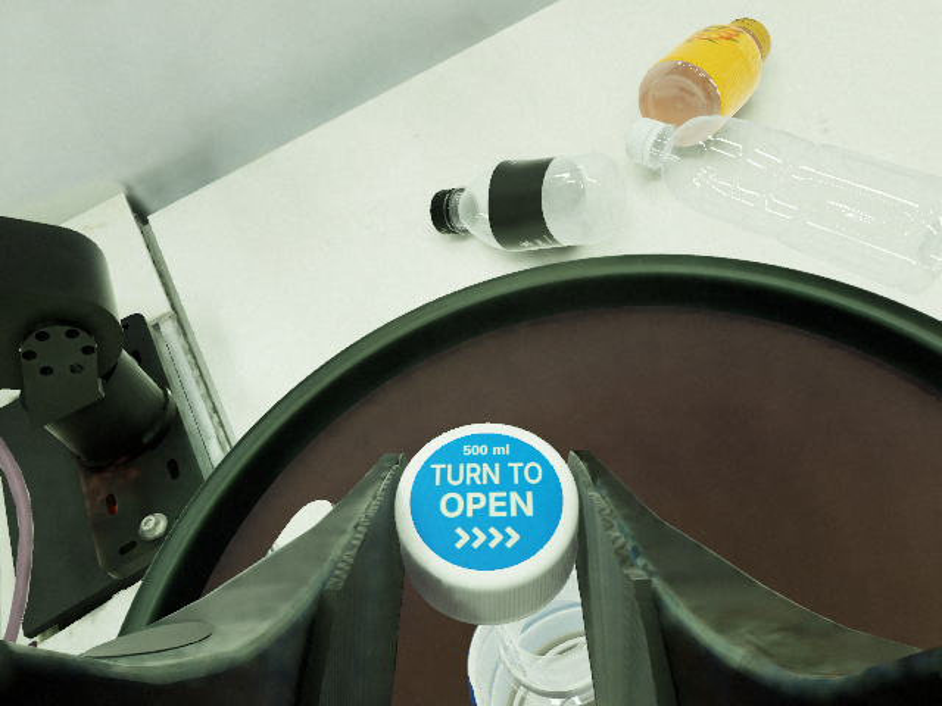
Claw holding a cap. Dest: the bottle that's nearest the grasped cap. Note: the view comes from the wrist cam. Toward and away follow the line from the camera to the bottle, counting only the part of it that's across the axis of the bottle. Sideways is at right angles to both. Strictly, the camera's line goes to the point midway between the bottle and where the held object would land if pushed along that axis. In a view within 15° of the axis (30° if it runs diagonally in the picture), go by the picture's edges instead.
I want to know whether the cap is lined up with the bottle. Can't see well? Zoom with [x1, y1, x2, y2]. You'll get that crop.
[310, 346, 670, 706]
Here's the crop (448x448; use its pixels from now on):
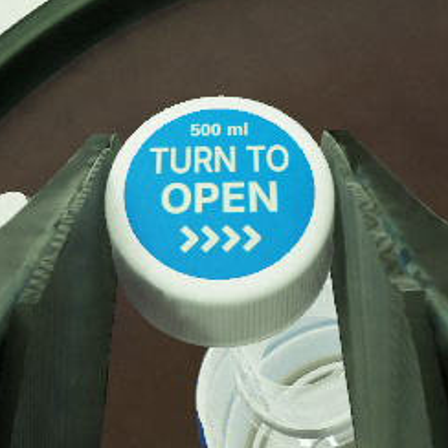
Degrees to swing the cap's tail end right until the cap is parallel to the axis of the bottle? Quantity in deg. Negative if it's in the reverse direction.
-9.9
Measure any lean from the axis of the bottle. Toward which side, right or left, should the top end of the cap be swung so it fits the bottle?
left
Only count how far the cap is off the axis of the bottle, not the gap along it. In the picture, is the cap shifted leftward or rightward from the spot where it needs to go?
It's shifted leftward.
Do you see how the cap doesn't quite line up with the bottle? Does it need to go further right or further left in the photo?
It needs to go further right.
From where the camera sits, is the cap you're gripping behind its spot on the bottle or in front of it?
In front
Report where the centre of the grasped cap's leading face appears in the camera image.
(222, 239)
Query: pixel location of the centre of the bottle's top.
(295, 325)
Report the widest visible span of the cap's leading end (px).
220
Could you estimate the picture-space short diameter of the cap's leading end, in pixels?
203
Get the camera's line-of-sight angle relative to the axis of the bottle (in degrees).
21.7
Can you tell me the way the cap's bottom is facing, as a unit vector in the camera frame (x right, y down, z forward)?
[0.05, 0.62, 0.78]
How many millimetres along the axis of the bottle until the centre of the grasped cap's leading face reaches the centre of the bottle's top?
50.9 mm
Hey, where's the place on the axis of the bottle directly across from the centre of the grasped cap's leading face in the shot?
(239, 200)
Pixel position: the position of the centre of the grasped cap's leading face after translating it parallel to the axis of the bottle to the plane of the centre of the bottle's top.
(282, 357)
